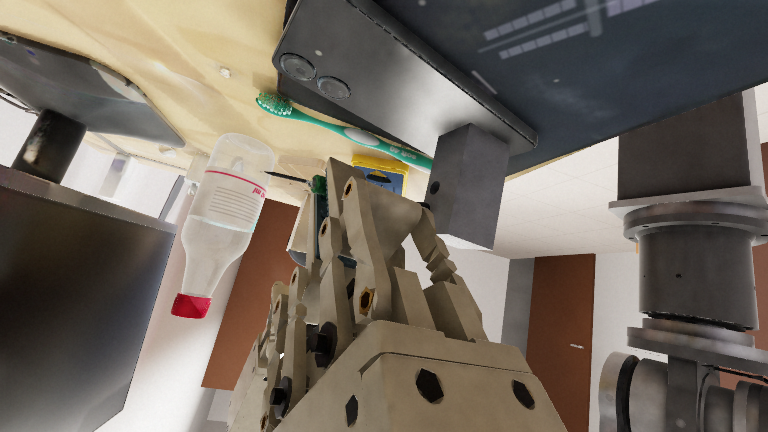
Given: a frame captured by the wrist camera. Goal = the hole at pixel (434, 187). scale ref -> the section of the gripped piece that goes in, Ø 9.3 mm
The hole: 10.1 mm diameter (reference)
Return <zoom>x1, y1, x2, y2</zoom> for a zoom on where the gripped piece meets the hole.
<zoom>390, 170, 490, 270</zoom>
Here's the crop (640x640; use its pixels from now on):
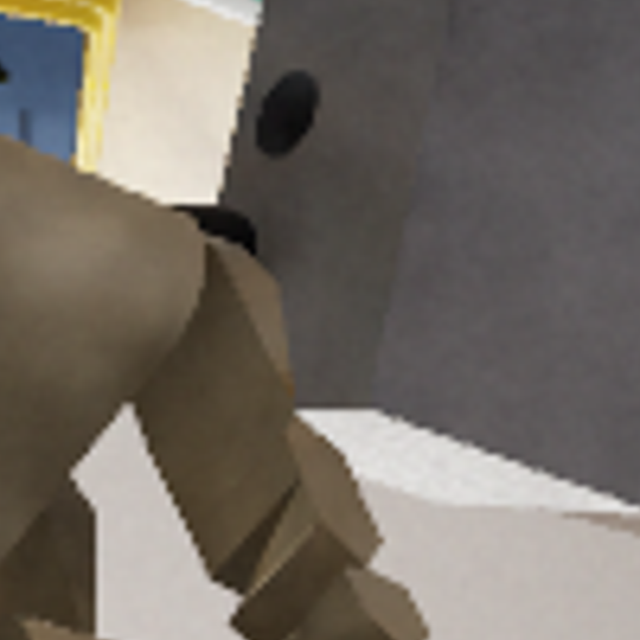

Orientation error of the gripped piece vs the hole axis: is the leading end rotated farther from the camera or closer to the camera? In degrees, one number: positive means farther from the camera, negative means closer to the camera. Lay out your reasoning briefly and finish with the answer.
If it were straight, the gripped piece would be seen about 56° from end-on
It's seen about 44° from end-on
Its tail end leans 56 - 44 = 12° closer to the camera, so its leading end points farther from the camera
Answer: 12

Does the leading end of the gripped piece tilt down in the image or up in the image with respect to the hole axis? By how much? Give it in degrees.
Up, 5°
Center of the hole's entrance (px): (286, 113)
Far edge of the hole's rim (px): (261, 105)
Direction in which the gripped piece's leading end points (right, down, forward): [0.76, 0.14, 0.63]
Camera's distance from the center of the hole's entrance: 21.4 cm
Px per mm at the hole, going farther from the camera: 5.2
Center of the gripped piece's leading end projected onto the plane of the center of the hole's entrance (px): (246, 259)
